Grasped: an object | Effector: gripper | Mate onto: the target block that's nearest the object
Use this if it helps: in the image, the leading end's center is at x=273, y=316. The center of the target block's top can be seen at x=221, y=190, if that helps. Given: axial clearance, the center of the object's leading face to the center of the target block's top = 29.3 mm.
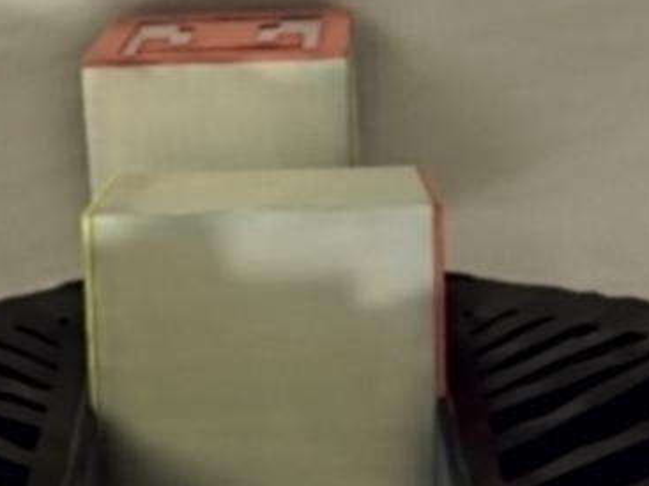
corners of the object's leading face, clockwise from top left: x=112, y=174, x=423, y=165, x=429, y=455, x=125, y=464
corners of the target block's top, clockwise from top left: x=79, y=60, x=347, y=50, x=359, y=317, x=100, y=326
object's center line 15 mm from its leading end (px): x=270, y=346
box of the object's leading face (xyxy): [112, 165, 429, 464]
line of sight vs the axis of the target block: 15 deg
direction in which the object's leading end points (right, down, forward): [-0.03, -0.16, 0.99]
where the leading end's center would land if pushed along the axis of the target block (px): x=289, y=237
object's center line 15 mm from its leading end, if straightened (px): x=263, y=366
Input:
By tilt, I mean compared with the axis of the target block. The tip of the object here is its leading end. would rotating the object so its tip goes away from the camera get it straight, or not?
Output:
no
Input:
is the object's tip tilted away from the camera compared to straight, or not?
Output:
yes
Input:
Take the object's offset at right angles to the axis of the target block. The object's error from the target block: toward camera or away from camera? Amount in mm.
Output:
Away from camera, 3.2 mm.
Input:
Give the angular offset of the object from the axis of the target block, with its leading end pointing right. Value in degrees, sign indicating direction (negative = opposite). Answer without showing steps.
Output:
-1
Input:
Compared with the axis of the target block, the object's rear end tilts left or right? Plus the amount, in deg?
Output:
1 deg right
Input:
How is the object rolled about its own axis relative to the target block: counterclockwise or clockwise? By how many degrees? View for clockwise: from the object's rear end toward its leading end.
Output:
1 deg clockwise
